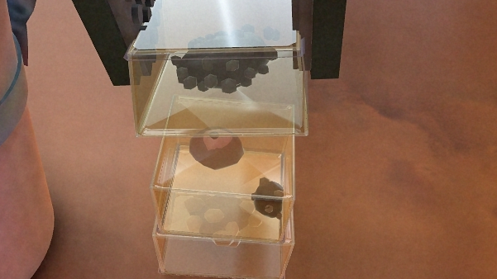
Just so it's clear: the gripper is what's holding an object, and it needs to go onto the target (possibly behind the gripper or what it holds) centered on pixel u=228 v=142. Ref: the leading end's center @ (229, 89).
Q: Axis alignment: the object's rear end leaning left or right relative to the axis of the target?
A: Left

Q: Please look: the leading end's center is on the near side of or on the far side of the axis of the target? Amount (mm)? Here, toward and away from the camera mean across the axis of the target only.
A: 6.8 mm to the near side

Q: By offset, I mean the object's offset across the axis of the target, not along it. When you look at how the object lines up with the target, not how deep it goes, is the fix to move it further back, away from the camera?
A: Yes

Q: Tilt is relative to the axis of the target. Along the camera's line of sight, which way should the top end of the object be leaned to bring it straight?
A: Toward the camera

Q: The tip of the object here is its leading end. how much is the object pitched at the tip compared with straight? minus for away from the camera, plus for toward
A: +6°

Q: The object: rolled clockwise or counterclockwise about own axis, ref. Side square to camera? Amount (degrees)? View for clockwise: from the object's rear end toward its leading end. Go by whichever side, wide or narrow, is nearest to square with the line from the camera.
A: 8° clockwise

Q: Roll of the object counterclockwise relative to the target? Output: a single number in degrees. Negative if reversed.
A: -1
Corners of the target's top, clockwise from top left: (172, 93), (295, 103), (296, 201), (147, 188)
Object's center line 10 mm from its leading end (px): (224, 41)
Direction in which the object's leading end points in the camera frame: [0.07, 0.80, 0.60]

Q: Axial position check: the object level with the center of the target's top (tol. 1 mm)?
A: No
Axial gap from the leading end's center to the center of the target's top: 19.2 mm
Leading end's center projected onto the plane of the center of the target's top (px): (225, 163)
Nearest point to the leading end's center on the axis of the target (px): (232, 69)
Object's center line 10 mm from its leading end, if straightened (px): (231, 44)
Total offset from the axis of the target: 6.8 mm
